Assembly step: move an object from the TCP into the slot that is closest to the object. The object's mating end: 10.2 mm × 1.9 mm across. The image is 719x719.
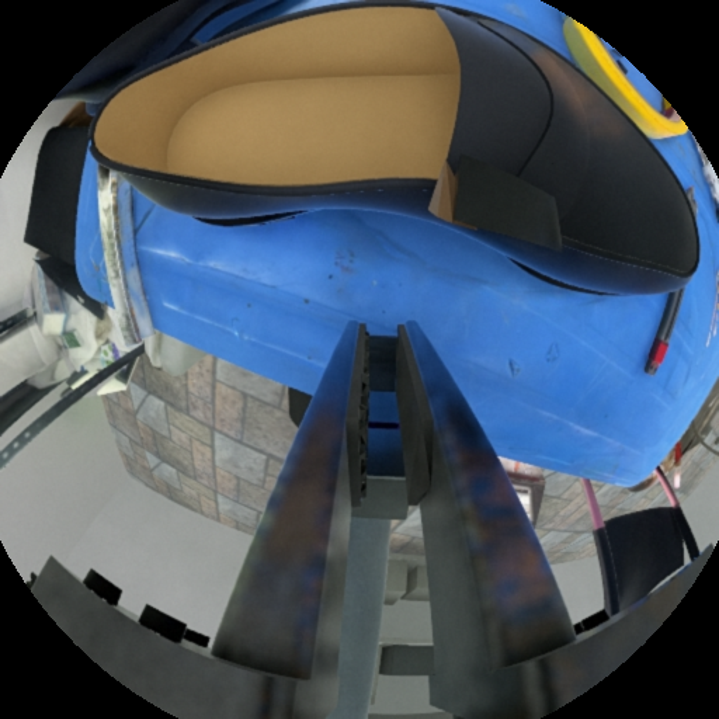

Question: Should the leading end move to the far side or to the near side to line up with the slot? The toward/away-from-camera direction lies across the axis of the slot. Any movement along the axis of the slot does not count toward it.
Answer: Near side
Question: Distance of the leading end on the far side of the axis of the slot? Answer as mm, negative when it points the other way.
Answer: 2
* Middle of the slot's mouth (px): (382, 425)
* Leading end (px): (381, 391)
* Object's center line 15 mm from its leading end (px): (383, 351)
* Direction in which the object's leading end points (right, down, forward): [0.01, 0.90, 0.44]
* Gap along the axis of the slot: 13 mm
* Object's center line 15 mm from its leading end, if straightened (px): (382, 351)
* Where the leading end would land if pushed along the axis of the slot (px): (380, 421)
